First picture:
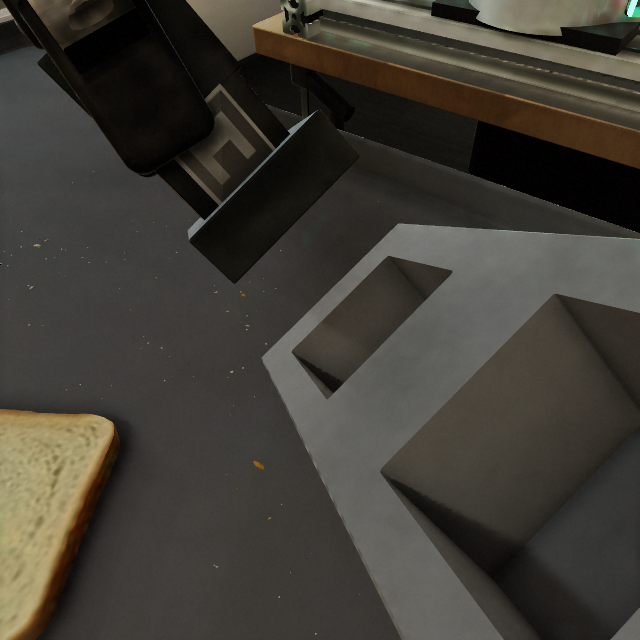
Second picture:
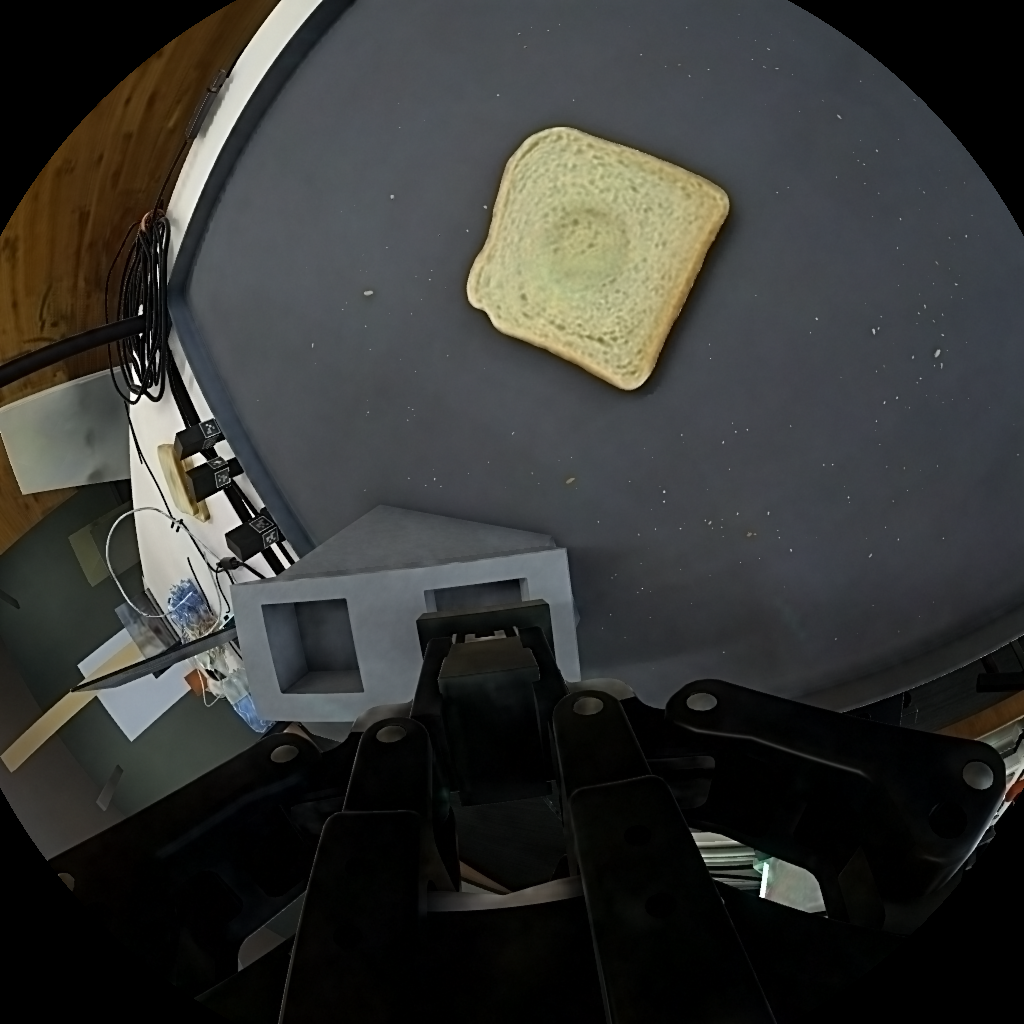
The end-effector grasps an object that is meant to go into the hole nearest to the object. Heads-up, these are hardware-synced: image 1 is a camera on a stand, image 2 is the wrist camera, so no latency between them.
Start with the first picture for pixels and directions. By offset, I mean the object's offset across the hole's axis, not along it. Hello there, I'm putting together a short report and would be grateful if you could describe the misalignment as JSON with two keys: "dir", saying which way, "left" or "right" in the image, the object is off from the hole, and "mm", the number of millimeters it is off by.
{"dir": "right", "mm": 2.2}
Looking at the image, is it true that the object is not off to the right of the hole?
No
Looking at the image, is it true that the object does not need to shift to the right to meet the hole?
Yes
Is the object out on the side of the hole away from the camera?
Yes
